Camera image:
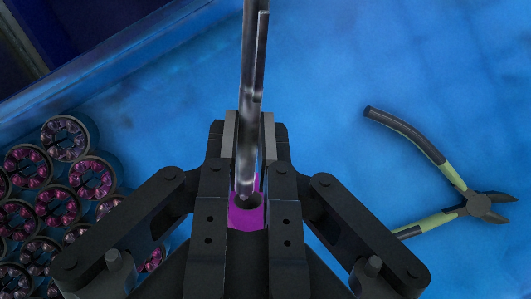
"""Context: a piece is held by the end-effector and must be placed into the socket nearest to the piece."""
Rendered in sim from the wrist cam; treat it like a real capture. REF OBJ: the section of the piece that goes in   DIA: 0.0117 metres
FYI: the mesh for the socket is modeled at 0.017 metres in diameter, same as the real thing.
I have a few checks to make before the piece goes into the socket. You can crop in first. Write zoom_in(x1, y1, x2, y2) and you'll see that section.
zoom_in(180, 130, 280, 230)
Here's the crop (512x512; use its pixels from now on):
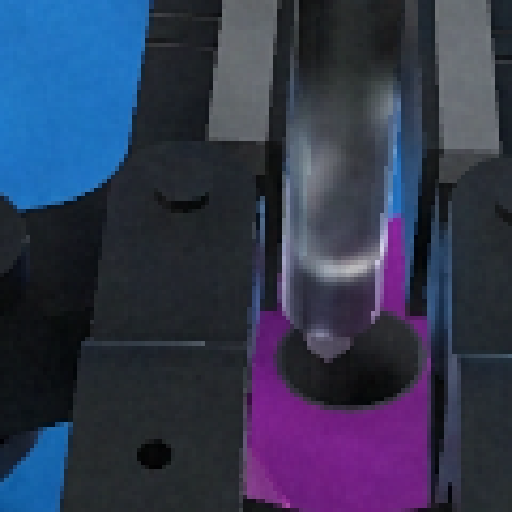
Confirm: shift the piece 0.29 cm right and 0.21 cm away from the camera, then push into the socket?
Not yet. Tilt the piece's back end 3° left and 5° away from the camera, pivoting on its leading end. Then make that move, and push it straight in.
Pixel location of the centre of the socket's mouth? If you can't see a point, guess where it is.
(351, 356)
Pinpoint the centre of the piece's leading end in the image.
(327, 358)
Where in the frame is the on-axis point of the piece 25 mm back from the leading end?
(337, 212)
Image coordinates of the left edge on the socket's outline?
(280, 358)
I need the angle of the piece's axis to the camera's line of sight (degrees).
41
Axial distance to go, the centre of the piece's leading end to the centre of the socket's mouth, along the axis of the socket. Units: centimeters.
0.18 cm
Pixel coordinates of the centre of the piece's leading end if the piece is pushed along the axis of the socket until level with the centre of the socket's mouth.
(327, 369)
